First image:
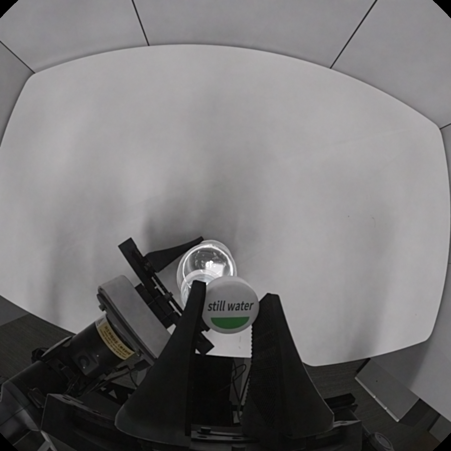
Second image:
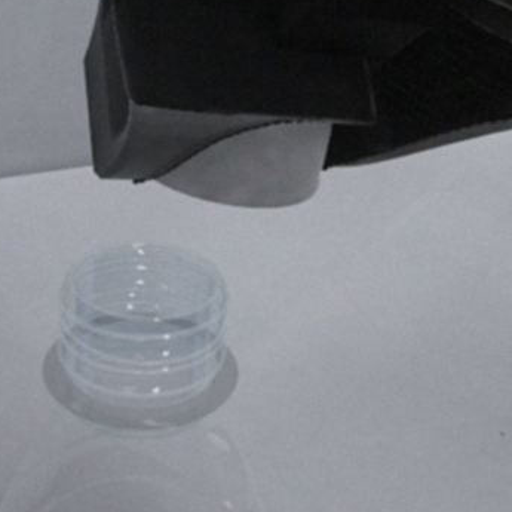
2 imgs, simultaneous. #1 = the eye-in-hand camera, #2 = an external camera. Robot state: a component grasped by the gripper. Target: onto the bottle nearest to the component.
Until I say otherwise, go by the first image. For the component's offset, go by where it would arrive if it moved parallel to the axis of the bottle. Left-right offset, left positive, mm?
-16 mm

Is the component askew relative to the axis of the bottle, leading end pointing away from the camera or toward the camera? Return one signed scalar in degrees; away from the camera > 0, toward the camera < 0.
-2

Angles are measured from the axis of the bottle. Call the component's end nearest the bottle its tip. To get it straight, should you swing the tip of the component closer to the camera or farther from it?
farther

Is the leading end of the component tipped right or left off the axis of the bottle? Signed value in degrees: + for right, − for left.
-6

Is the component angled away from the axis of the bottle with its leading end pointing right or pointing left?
left

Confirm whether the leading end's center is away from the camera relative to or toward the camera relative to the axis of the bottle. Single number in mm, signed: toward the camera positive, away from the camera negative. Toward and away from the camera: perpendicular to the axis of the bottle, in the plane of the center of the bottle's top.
5

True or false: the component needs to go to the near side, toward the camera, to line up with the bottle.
False

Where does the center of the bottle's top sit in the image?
(200, 298)

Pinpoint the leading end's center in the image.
(227, 301)

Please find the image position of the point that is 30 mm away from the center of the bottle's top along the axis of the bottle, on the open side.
(195, 316)

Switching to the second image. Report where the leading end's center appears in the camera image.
(225, 165)

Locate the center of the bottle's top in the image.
(145, 276)

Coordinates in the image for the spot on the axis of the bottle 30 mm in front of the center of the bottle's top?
(153, 97)

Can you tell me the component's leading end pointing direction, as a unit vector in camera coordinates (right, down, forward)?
[-0.20, 0.88, 0.43]

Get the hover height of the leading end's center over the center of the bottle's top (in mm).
15 mm

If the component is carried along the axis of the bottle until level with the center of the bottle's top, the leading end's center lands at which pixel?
(218, 244)

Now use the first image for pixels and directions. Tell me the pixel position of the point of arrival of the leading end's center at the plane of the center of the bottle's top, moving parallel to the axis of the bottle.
(226, 294)

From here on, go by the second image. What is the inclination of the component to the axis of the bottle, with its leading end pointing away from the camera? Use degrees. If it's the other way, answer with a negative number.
-1

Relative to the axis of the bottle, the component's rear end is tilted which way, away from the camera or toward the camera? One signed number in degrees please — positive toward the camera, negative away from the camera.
-1
